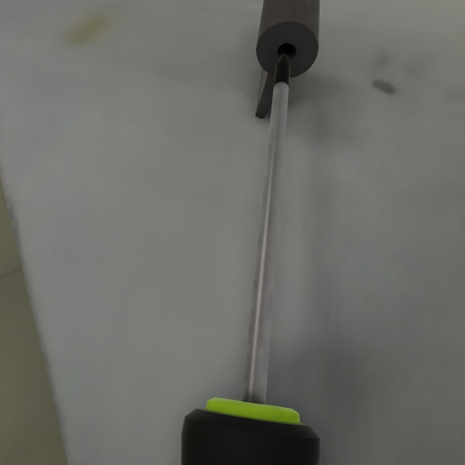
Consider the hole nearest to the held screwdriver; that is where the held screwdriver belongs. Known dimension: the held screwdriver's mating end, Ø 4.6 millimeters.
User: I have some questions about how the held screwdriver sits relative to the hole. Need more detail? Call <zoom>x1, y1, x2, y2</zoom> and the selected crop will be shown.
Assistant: <zoom>180, 0, 370, 190</zoom>
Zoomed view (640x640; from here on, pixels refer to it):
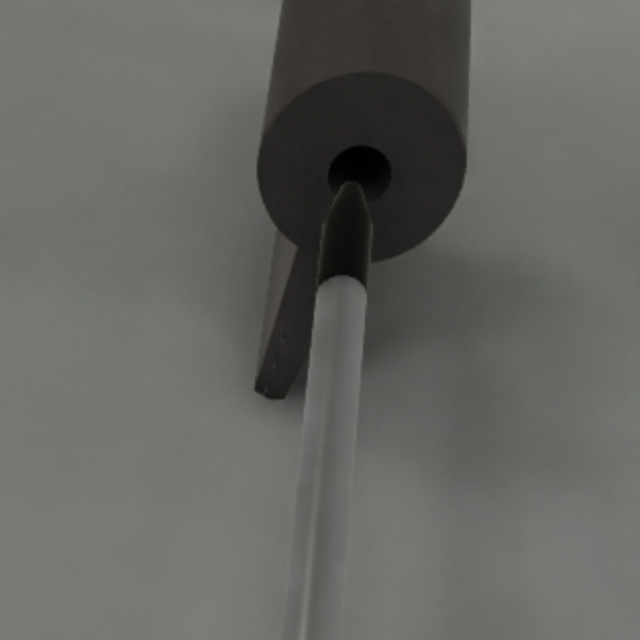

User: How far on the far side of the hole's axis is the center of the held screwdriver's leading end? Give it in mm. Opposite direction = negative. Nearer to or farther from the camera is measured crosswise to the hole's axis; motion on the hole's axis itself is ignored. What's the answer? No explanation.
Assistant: -7.1

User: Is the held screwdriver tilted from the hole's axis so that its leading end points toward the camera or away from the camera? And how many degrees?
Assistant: away, 1 deg

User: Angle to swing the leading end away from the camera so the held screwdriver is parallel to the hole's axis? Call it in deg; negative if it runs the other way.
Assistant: -1

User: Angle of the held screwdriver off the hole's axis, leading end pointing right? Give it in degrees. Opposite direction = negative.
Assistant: 0

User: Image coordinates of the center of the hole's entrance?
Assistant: (359,175)

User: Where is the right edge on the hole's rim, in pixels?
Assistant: (391,177)

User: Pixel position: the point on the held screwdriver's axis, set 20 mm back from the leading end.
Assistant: (337,337)

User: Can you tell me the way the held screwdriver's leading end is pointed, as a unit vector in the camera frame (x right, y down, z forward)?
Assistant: [0.13, -0.89, 0.44]

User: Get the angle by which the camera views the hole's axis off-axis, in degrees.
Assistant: 35 deg

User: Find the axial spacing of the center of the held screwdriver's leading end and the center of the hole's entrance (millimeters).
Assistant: 11.9 mm

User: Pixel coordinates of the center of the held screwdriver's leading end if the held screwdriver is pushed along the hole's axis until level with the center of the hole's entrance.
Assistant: (359,107)

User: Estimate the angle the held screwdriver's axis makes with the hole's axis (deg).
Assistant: 1 deg
